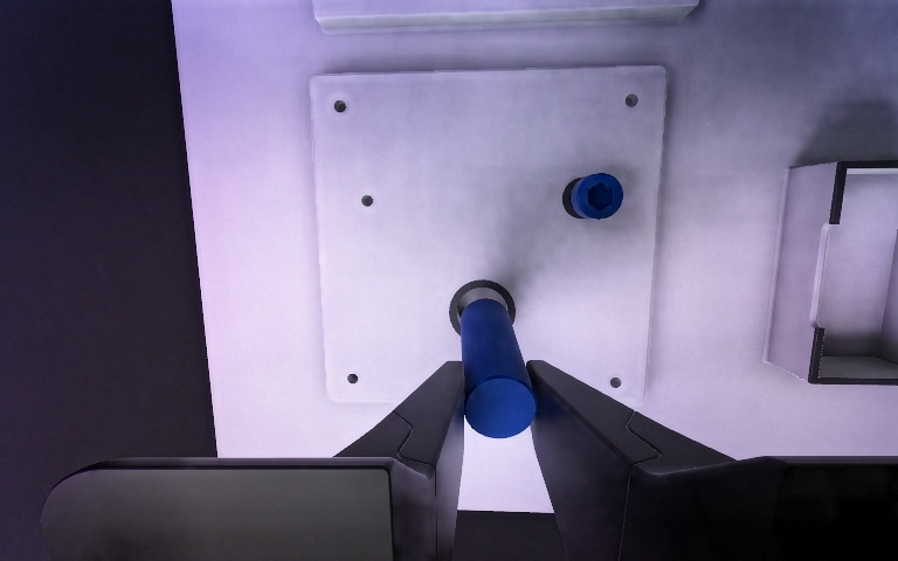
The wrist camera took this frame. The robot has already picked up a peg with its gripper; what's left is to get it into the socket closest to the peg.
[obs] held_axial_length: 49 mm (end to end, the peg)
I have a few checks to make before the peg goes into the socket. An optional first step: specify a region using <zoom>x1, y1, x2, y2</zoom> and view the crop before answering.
<zoom>380, 260, 580, 460</zoom>
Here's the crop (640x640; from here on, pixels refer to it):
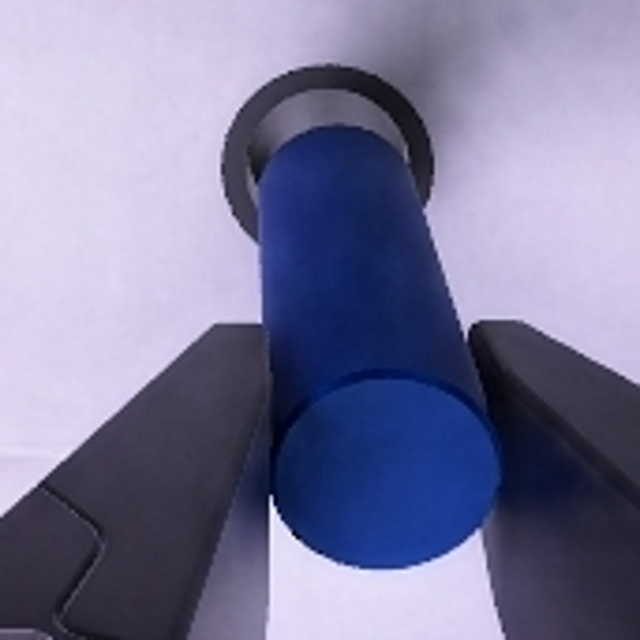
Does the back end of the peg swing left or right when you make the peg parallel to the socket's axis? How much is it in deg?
Left, 3 deg
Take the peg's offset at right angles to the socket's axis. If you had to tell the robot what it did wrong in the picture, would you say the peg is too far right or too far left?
I'd say it's too far right.
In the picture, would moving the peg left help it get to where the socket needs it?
Yes
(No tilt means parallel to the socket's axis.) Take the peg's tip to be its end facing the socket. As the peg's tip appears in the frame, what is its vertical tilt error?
Tip tilted up
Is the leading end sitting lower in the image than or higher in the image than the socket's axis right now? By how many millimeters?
Lower, 2 mm
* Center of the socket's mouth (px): (327, 168)
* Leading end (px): (335, 196)
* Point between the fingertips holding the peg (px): (346, 386)
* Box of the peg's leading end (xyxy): [257, 123, 414, 267]
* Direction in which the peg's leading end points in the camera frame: [0.01, -0.30, 0.95]
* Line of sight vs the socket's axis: 14 deg
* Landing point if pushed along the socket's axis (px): (334, 187)
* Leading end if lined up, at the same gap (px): (327, 177)
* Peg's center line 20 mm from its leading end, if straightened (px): (341, 253)
